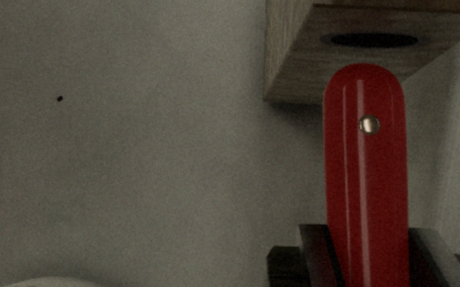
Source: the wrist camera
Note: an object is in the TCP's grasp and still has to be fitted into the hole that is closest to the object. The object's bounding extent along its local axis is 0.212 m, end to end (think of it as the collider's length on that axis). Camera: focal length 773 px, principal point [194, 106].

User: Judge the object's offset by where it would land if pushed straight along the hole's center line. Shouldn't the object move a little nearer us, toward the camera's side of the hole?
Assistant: Yes

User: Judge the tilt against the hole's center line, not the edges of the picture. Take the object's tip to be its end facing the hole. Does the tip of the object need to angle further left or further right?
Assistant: Further right

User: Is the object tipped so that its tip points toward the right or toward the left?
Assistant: Its tip points toward the left.

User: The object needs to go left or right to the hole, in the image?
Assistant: Right

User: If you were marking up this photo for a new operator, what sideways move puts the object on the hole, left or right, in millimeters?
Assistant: Right, 2 mm

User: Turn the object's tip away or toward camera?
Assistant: toward

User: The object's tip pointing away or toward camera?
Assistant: away
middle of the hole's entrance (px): [374, 40]
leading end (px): [362, 64]
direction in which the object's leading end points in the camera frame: [0.04, -0.95, 0.31]
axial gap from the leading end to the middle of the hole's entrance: 5 mm
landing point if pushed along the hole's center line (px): [362, 44]
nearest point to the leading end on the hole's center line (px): [373, 61]
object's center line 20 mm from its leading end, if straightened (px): [361, 154]
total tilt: 9.5 degrees
